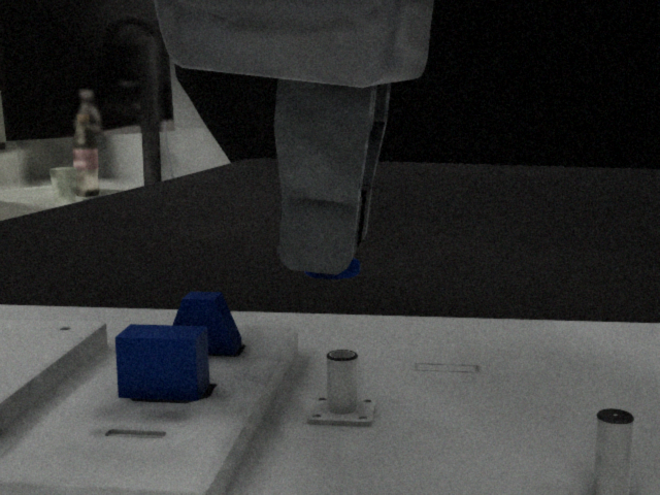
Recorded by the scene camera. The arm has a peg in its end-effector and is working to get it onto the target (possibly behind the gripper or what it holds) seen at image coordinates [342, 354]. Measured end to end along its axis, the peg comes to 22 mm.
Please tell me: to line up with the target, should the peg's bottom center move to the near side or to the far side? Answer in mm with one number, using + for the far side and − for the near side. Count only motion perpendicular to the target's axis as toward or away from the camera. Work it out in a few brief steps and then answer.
Bottom at (332, 273), target at (342, 354)
Gap along the axis ≈ 22.6 mm
Pushed straight on, it lands at (332, 356)
Its miss has a component of 2.1 px to the near side
Scale that way ≈ 1.17 px/mm
Offset = 2.1 / 1.17 = 1.8 mm
Answer: 1.8
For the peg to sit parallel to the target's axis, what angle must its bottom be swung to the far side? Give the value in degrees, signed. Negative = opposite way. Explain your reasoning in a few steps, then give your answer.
Bottom at (332, 273)
10 mm back along its center line: (332, 235)
If it were straight, that would be at (332, 235)
The difference has a component of 0.1 px to the far side
At about 0.72 px/mm, that's 0.1 / 0.72 = 0.1 mm
Its rear end leans asin(0.1 / 10) = 1° that way, so its bottom points to the near side
Answer: 1
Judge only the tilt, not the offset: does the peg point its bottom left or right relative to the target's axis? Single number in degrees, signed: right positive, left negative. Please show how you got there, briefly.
Bottom at (332, 273)
10 mm back along its center line: (332, 235)
If it were straight, that would be at (332, 235)
The difference has a component of 0.1 px right
At about 3.85 px/mm, that's 0.1 / 3.85 = 0.0 mm
Its rear end leans asin(0.0 / 10) = 0° that way
Answer: 0
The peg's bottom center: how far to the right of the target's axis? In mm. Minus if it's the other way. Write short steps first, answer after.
Bottom at (332, 273), target at (342, 354)
Gap along the axis ≈ 22.6 mm
Pushed straight on, it lands at (332, 356)
Its miss has a component of 9.3 px left
Scale that way ≈ 3.74 px/mm
Offset = 9.3 / 3.74 = 2.5 mm
Answer: -2.5
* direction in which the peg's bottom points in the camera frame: [0.00, 0.98, 0.19]
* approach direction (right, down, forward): [0.00, 0.98, 0.20]
